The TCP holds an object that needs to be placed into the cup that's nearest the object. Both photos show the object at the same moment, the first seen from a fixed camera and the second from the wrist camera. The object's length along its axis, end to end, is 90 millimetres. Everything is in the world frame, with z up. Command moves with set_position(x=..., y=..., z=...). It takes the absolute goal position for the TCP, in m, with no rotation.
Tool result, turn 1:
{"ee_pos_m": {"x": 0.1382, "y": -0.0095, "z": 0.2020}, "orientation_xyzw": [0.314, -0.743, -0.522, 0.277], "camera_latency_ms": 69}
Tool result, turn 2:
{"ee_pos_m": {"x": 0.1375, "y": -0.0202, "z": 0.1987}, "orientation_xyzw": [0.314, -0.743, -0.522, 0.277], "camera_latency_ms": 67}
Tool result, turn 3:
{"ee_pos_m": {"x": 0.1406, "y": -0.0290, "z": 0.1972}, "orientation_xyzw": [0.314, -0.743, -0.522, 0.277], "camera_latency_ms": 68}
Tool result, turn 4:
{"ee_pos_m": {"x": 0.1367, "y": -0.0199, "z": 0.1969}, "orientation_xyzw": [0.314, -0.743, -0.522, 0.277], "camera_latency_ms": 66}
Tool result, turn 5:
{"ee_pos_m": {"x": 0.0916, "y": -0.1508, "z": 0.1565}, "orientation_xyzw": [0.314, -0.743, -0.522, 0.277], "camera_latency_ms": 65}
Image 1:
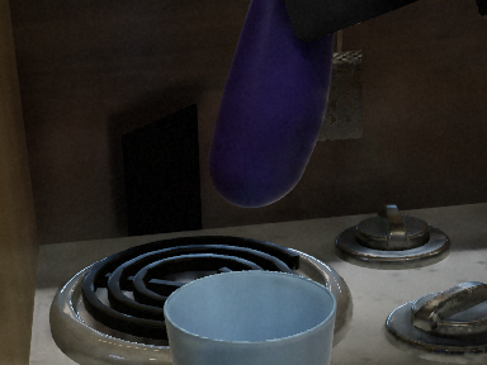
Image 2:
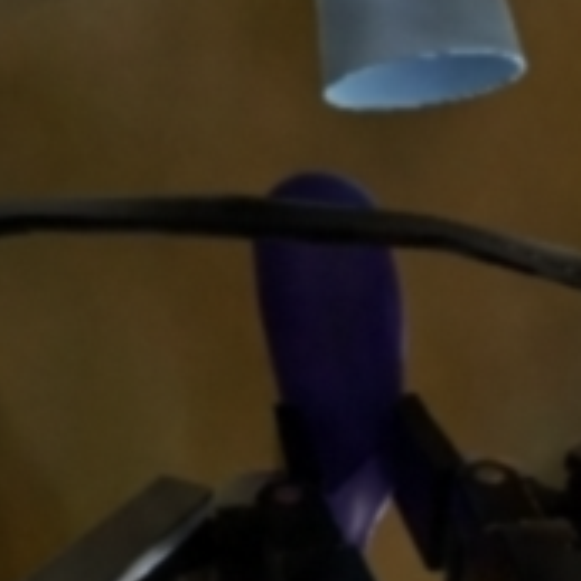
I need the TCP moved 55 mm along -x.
set_position(x=0.0366, y=-0.1508, z=0.1565)
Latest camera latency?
65 ms
